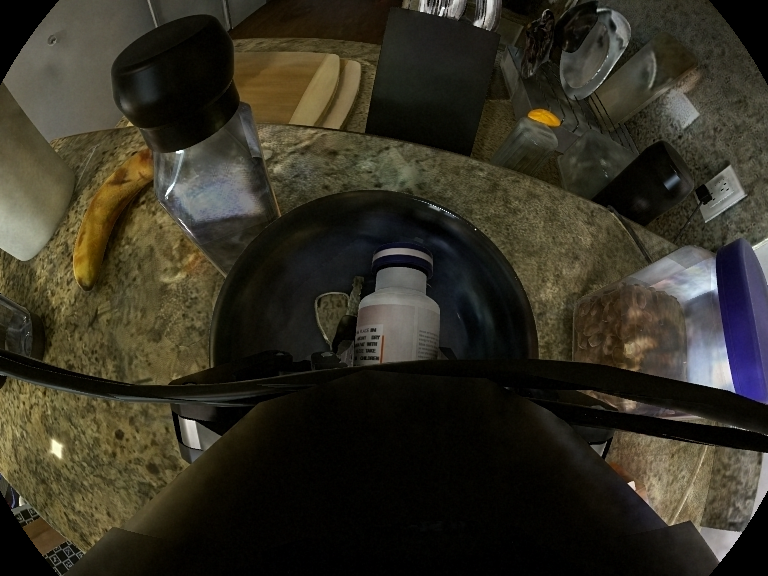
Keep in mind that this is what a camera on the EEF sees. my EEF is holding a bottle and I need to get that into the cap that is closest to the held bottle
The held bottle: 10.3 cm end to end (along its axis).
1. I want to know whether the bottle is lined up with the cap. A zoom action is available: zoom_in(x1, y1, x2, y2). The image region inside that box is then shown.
zoom_in(340, 220, 490, 370)
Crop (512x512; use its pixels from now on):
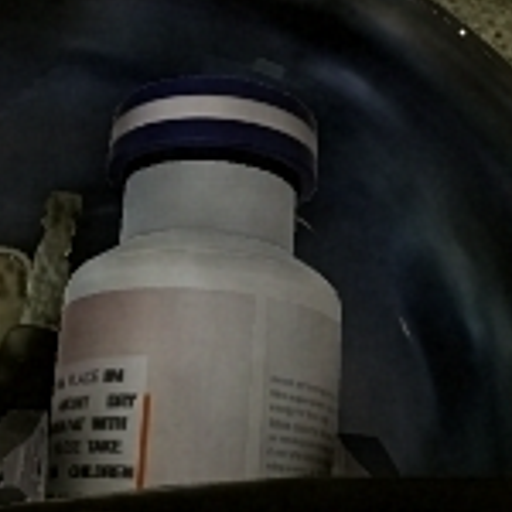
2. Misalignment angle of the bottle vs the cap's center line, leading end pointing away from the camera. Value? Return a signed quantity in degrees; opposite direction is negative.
-0.2
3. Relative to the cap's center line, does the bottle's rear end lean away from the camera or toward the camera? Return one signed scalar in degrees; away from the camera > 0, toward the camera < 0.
+0.2
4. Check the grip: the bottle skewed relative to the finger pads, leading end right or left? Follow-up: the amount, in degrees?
left, 0.2 degrees
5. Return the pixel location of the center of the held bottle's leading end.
(210, 193)
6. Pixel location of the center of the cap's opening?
(211, 184)
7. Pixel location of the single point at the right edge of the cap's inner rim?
(304, 189)
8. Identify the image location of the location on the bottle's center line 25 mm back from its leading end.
(201, 324)
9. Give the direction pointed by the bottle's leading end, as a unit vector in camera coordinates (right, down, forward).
[0.08, -0.94, 0.32]
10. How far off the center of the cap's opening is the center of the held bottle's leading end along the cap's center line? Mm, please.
3 mm
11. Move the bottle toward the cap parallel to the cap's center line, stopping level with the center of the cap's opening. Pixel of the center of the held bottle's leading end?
(210, 181)
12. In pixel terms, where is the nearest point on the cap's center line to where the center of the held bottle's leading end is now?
(210, 197)
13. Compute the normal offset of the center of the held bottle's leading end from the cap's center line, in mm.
2 mm
